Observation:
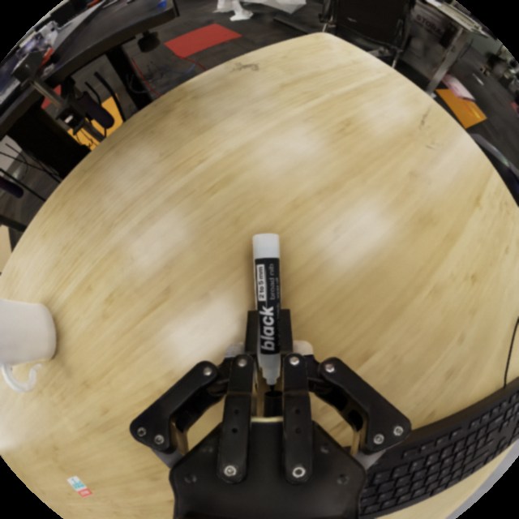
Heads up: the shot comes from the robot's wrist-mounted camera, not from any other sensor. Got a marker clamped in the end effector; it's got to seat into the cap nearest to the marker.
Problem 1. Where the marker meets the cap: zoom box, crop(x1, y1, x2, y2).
crop(240, 330, 340, 430)
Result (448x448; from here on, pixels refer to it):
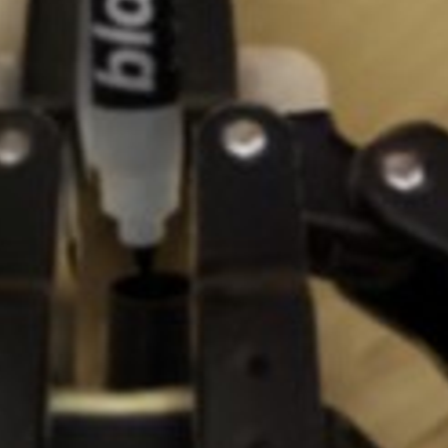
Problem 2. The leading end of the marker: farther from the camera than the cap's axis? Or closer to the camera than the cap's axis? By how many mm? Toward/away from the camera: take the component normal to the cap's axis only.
Farther, 1.6 mm
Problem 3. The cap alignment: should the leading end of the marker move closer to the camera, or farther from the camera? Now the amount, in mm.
Closer, 1.6 mm
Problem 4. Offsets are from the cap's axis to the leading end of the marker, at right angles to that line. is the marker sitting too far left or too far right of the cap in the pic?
too far left
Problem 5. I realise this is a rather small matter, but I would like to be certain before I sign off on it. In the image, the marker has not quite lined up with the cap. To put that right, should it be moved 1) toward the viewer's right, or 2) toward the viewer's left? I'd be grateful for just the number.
1
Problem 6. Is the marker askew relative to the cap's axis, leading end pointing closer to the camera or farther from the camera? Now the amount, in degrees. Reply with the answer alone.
Farther, 5 deg
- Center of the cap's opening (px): (153, 286)
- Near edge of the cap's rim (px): (153, 302)
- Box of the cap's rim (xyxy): [112, 272, 193, 302]
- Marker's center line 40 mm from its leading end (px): (135, 47)
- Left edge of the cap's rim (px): (112, 287)
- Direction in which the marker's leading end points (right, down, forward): [0.04, 0.99, -0.11]
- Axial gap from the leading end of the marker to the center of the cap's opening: 1.5 mm
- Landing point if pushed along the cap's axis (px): (143, 283)
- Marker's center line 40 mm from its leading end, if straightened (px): (138, 42)
